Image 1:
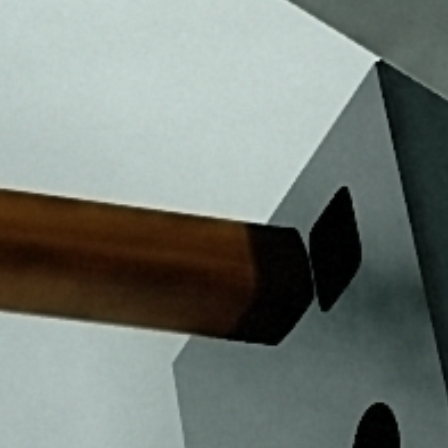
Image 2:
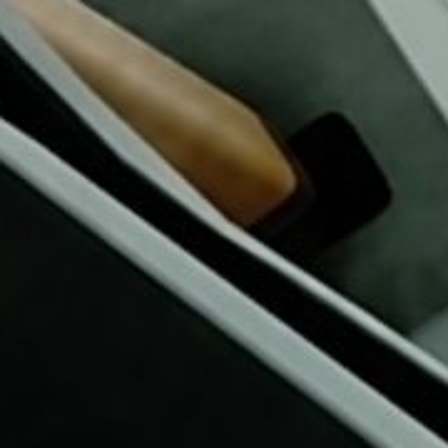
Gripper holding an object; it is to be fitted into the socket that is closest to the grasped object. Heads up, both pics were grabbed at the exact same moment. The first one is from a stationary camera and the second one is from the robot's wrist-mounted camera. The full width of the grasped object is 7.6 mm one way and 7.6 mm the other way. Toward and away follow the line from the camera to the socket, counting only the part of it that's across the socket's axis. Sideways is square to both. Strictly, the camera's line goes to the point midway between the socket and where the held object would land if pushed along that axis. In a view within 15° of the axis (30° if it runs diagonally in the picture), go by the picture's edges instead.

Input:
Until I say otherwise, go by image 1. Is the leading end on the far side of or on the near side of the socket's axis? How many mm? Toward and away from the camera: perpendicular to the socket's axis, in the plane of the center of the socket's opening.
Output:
1.2 mm to the near side
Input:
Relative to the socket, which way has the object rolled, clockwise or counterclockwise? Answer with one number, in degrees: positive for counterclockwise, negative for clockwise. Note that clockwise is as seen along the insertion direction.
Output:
2
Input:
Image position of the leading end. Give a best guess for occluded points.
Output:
x=295, y=288
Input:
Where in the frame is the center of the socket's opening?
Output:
x=334, y=248
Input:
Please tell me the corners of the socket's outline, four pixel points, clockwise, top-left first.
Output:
x=346, y=177, x=364, y=262, x=322, y=320, x=305, y=236
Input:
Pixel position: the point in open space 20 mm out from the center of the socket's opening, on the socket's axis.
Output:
x=99, y=222
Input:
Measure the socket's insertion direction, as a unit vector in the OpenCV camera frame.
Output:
[0.95, 0.09, 0.30]
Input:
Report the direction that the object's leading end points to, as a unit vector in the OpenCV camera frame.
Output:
[0.94, 0.11, 0.31]
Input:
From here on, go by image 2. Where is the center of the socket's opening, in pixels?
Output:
x=320, y=184
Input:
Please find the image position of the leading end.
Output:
x=255, y=189
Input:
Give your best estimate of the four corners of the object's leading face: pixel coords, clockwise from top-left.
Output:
x=184, y=178, x=269, y=113, x=328, y=200, x=240, y=265
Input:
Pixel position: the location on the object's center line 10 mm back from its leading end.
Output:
x=205, y=161
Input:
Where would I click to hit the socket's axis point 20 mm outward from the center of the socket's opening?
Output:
x=218, y=122
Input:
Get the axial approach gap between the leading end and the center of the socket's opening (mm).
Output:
3.5
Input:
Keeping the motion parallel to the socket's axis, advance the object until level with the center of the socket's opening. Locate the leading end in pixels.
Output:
x=272, y=199
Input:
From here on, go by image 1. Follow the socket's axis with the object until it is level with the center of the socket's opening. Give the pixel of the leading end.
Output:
x=335, y=292
